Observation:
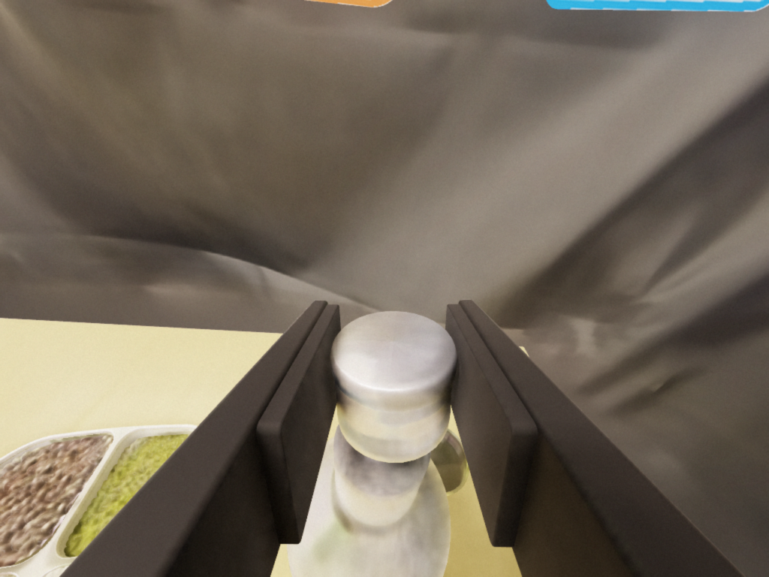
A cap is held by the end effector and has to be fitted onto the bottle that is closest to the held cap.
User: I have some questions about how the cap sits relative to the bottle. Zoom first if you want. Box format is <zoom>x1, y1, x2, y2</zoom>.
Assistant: <zoom>270, 270, 530, 530</zoom>
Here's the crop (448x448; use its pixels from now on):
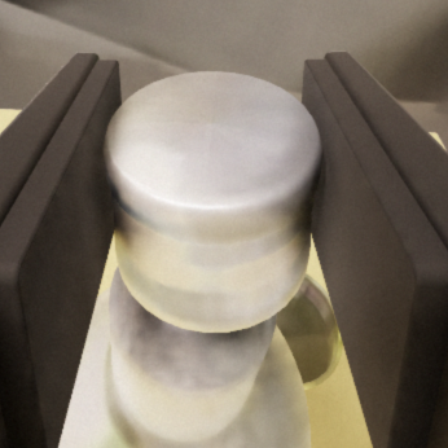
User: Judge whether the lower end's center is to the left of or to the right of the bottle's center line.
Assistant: right
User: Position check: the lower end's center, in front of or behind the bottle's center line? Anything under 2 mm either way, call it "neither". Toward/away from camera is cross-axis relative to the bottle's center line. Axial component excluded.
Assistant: behind
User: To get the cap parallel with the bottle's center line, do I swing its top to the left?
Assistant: no
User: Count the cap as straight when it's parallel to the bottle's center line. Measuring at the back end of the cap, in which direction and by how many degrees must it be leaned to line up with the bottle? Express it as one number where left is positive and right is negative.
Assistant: -7°
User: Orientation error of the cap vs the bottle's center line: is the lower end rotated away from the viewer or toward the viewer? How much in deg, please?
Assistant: toward, 9°
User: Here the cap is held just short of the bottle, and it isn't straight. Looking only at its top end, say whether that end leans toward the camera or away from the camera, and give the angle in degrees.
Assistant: Away from the camera, 9°
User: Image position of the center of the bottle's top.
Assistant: [193, 294]
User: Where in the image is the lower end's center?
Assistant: [211, 241]
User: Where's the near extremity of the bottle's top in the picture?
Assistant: [174, 393]
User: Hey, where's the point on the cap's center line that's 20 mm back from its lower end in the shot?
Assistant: [212, 137]
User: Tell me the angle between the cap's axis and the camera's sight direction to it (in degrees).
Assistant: 40°
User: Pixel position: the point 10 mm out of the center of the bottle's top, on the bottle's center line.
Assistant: [199, 262]
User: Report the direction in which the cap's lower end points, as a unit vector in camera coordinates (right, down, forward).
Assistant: [0.01, 0.90, 0.44]
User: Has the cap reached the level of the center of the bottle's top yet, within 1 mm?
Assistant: no
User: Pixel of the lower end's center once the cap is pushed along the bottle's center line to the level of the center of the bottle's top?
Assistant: [204, 277]
